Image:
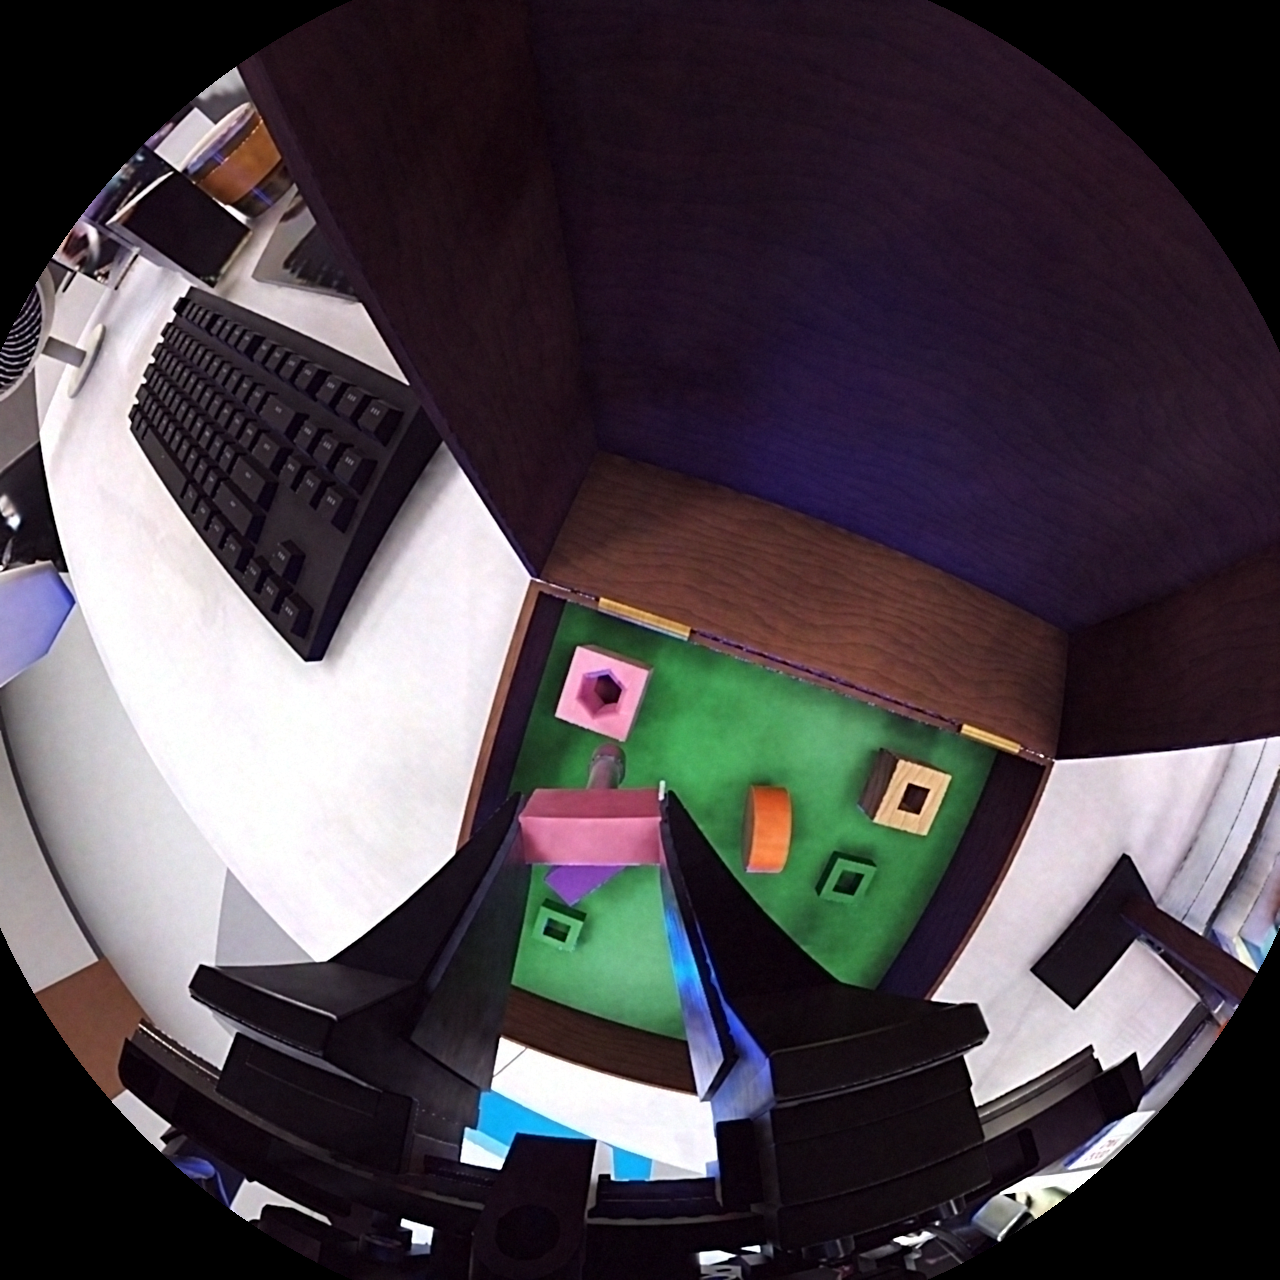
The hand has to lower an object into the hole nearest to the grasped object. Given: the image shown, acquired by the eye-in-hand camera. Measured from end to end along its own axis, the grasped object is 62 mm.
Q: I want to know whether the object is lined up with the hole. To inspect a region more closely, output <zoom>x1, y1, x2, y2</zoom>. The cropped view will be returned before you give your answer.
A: <zoom>480, 620, 740, 880</zoom>
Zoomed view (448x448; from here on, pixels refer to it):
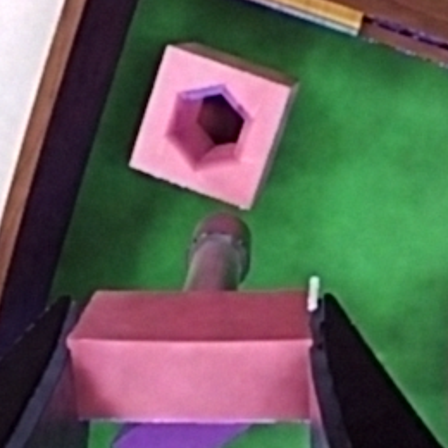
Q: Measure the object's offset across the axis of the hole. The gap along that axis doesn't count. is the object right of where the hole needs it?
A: yes
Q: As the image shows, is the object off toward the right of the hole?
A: Yes
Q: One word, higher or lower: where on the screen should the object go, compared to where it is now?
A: higher
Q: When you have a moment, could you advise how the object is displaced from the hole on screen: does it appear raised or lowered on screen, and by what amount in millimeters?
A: Lowered, 21 mm
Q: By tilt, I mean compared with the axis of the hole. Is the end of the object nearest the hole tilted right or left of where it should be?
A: left
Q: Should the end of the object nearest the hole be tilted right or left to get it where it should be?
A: right
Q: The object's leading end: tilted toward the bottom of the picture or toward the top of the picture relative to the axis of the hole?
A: up
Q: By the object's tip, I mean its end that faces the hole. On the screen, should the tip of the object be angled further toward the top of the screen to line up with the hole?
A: No
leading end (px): [222, 240]
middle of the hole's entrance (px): [208, 128]
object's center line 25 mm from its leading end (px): [212, 283]
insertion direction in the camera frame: [0.11, -0.02, 0.99]
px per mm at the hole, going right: 5.0
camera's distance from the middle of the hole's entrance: 16.6 cm
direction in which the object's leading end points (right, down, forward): [0.00, -0.05, 1.00]
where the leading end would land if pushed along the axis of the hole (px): [228, 230]
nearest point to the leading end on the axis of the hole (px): [200, 133]
